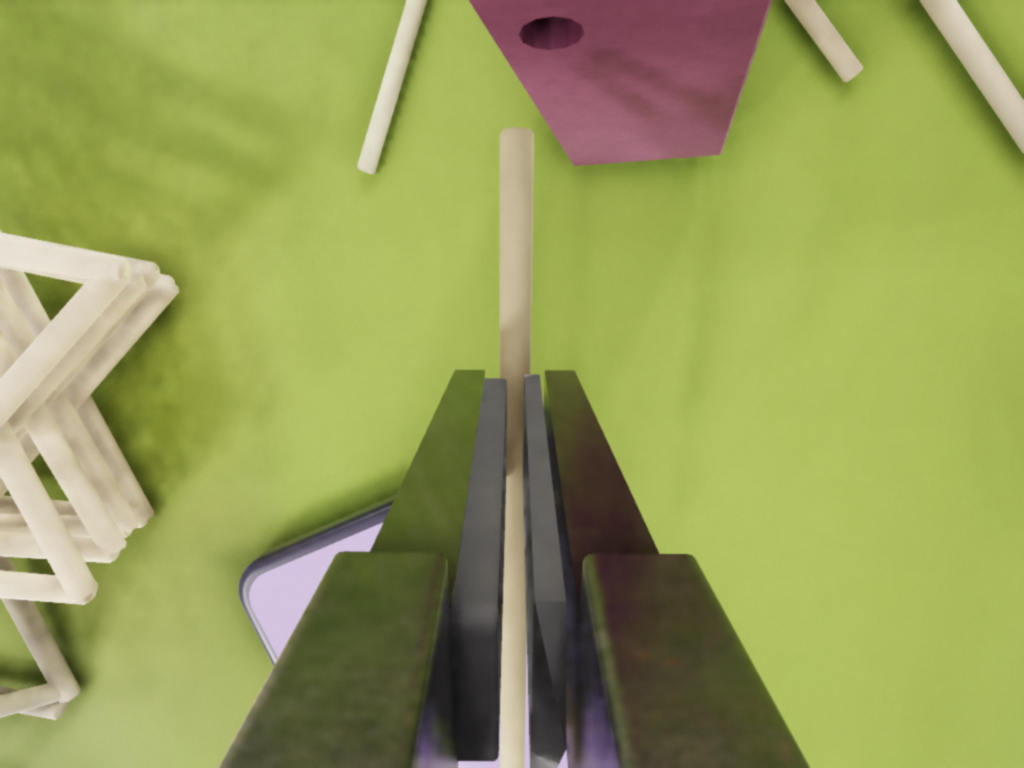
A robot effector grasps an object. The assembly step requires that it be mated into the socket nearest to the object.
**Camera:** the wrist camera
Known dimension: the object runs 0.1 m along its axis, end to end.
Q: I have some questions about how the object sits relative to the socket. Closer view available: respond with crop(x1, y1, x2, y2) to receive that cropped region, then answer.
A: crop(210, 0, 780, 570)
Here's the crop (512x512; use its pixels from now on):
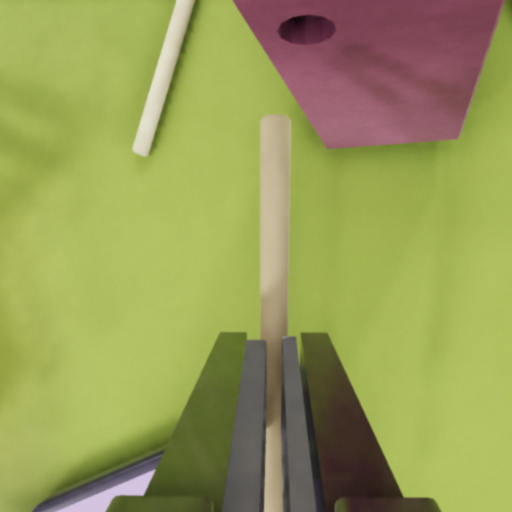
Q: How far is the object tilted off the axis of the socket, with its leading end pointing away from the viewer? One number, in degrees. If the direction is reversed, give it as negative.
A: -7
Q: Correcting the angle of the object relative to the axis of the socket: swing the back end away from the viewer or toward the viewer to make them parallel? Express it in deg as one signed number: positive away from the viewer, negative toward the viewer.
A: -7
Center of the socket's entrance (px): (306, 30)
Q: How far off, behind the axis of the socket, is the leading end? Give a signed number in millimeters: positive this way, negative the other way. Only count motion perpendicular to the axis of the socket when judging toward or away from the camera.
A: -2.2
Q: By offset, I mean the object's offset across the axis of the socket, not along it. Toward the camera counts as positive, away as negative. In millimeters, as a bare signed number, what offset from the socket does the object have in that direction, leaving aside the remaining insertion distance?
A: 2.2
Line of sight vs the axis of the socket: 65°
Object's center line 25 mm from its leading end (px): (274, 298)
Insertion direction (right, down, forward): [0.00, -0.99, -0.13]
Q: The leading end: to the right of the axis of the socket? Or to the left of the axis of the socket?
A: Left
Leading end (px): (275, 116)
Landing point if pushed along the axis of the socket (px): (275, 23)
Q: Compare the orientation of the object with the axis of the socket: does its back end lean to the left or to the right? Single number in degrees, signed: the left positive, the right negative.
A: 1
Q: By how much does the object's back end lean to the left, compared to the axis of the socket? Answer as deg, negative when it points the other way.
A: 1
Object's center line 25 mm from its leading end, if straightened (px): (275, 300)
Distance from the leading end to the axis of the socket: 4.8 mm
